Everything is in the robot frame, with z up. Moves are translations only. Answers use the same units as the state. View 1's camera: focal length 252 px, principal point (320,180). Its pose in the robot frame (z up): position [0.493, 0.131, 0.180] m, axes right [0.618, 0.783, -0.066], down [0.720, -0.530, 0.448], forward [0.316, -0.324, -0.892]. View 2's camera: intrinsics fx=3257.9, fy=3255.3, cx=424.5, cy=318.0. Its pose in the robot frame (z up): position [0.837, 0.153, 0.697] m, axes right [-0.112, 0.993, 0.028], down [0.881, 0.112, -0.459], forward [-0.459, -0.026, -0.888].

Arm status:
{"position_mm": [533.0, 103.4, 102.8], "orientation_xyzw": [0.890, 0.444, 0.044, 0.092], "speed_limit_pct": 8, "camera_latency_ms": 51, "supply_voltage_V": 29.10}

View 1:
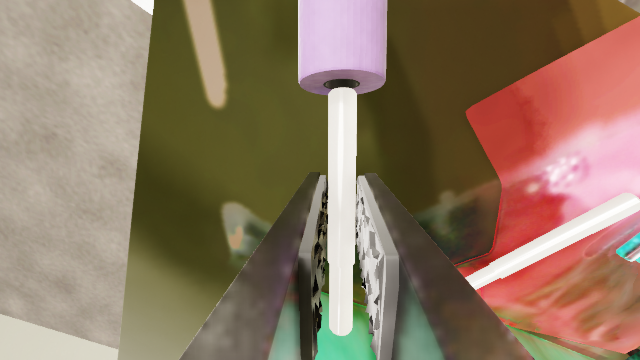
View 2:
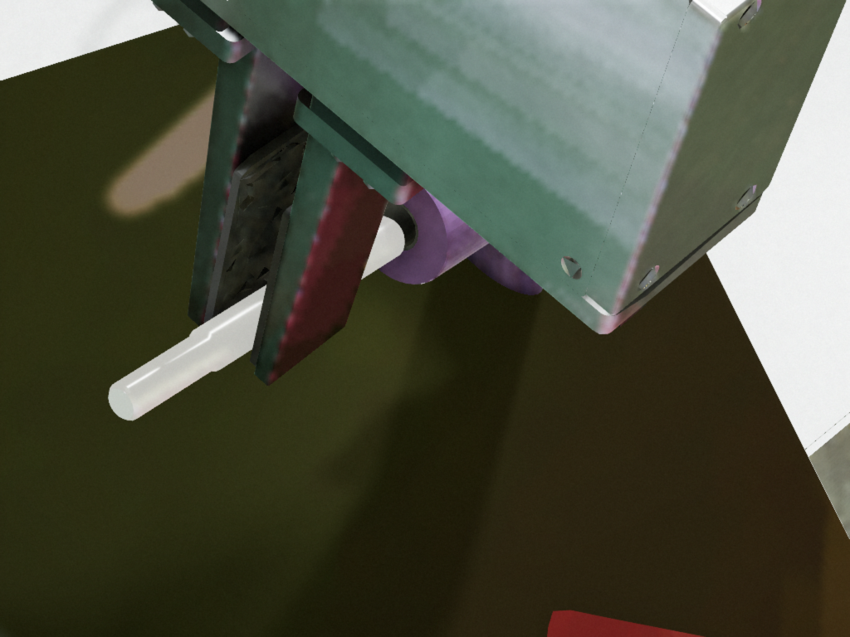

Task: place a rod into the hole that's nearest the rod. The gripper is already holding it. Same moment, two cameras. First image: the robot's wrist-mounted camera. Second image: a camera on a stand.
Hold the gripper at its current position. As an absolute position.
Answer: [533.0, 103.4, 102.8]
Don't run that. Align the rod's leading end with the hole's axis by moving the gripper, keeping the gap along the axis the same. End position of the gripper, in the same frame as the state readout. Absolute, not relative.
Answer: [532.3, 103.5, 104.4]
